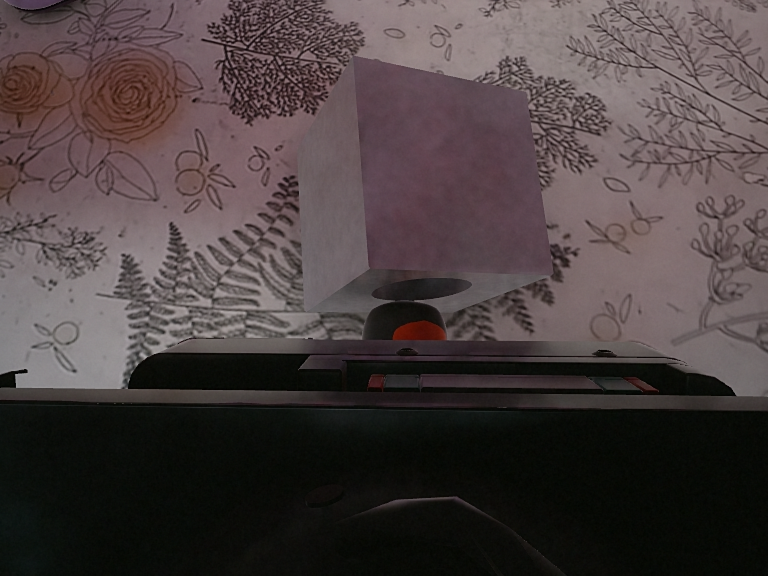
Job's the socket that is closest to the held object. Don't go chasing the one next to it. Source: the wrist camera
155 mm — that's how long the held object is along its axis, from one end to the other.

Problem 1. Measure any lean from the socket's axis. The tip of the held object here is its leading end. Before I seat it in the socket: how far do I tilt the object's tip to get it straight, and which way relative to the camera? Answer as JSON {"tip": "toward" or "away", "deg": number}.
{"tip": "toward", "deg": 2}
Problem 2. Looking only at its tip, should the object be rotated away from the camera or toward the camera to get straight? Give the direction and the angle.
Toward the camera, 2°
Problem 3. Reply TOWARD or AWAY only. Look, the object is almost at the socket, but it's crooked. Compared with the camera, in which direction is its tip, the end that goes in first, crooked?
AWAY
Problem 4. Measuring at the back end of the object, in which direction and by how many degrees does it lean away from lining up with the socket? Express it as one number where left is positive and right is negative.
+4°
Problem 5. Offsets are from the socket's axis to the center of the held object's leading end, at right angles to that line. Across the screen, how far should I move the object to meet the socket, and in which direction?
4.9 mm to the right
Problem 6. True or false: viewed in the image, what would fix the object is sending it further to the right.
True
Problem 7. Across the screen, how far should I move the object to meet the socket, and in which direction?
4.9 mm to the right
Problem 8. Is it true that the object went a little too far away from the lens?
Yes
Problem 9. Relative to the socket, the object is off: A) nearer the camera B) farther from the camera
B
